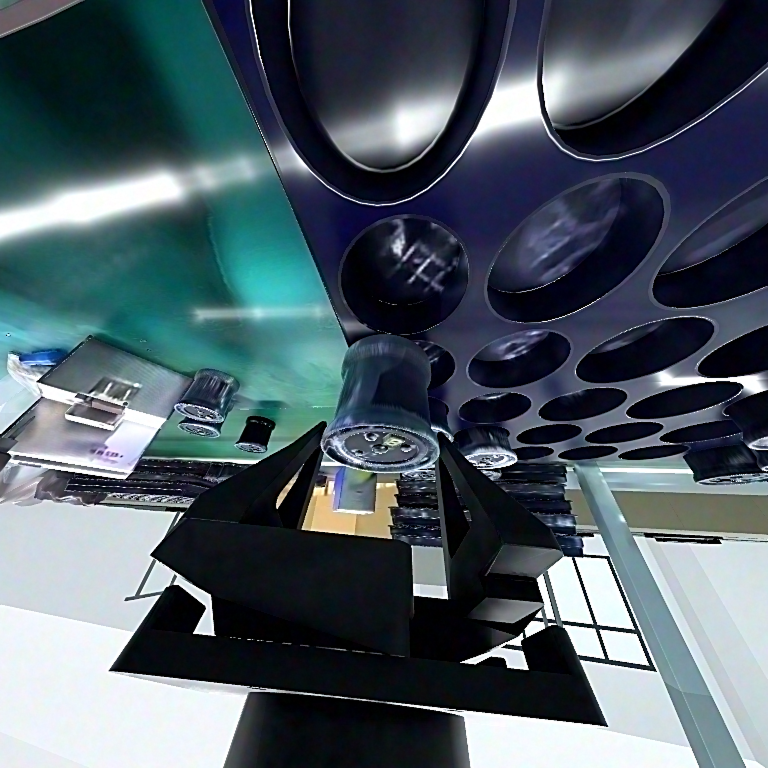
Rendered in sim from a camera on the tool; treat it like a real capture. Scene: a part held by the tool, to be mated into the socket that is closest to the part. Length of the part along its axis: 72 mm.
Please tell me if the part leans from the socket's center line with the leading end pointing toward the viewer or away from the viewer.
away
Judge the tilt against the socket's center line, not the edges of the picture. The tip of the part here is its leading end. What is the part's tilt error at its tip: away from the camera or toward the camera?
The tip is off by 5° away from the camera.
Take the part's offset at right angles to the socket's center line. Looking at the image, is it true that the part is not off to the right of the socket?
Yes
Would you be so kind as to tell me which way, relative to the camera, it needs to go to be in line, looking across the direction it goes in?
Away from the camera
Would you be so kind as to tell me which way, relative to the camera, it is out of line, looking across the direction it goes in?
Toward the camera
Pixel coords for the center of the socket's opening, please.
[411, 370]
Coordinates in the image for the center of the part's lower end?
[386, 368]
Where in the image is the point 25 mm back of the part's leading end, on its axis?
[384, 392]
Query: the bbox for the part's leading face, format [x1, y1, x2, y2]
[343, 333, 430, 394]
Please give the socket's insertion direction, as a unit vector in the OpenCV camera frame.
[0.06, -0.82, 0.57]
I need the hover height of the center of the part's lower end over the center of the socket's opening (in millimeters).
8.3
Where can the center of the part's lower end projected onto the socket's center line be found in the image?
[411, 377]
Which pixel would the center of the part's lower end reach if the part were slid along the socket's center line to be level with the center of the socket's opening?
[386, 360]
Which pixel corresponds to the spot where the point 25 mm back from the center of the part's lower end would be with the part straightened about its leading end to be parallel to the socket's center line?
[384, 394]
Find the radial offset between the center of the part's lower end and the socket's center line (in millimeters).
24.8
